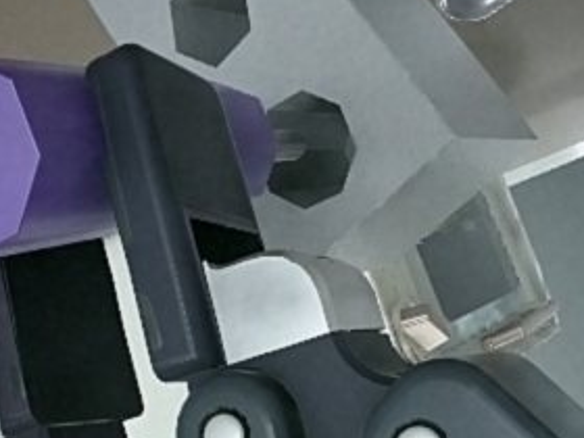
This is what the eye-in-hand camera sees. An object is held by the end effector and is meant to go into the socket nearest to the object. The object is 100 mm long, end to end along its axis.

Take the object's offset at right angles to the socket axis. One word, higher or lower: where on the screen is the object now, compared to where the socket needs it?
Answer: higher
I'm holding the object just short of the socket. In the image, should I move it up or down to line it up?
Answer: down
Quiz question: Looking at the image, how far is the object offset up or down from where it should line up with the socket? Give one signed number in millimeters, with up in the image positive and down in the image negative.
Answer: +1 mm
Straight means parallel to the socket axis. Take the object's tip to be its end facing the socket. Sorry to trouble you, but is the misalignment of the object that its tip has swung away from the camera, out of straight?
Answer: Yes
